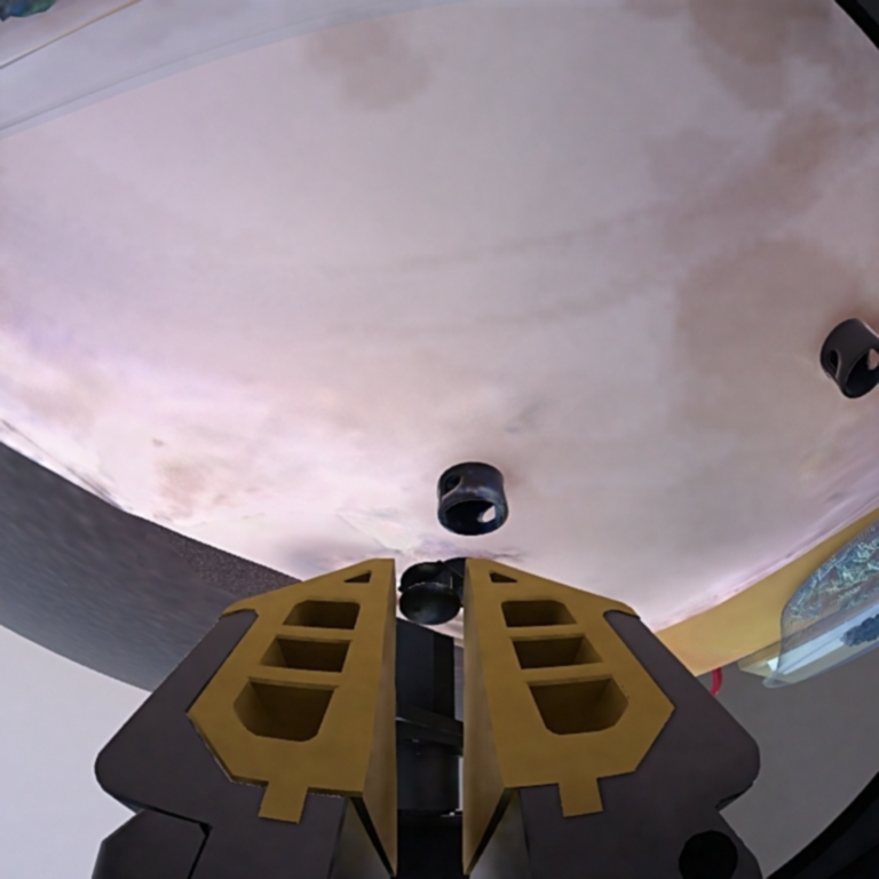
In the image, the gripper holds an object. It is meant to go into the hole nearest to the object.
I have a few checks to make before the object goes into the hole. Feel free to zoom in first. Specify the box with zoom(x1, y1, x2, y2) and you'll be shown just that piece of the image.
zoom(370, 440, 600, 670)
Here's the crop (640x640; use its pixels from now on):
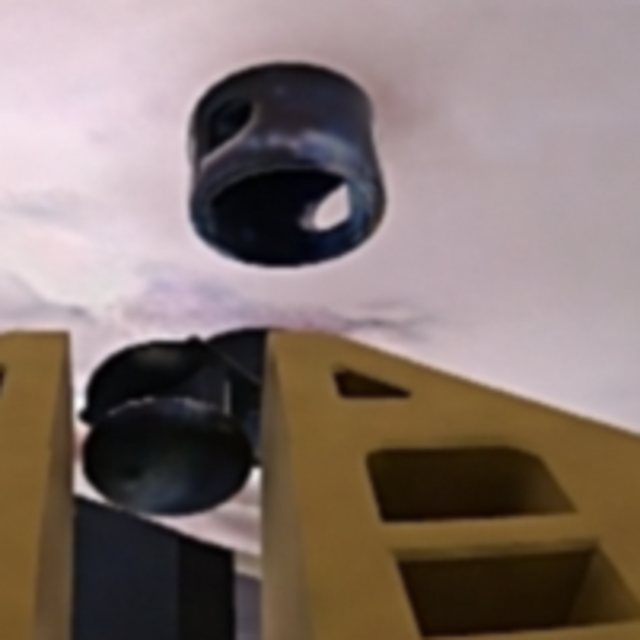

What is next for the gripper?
Tilt the object's rear end 16 deg to the far side, pivoting on its leading end. Shift the object 9.9 mm right and 6.2 mm to the near side. Then guide it straight in.
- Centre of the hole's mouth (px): (288, 217)
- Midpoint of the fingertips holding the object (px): (167, 370)
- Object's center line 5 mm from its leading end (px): (167, 442)
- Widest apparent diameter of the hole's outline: 163 px
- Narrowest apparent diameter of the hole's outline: 92 px
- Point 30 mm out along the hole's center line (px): (305, 569)
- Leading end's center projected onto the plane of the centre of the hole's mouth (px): (169, 261)
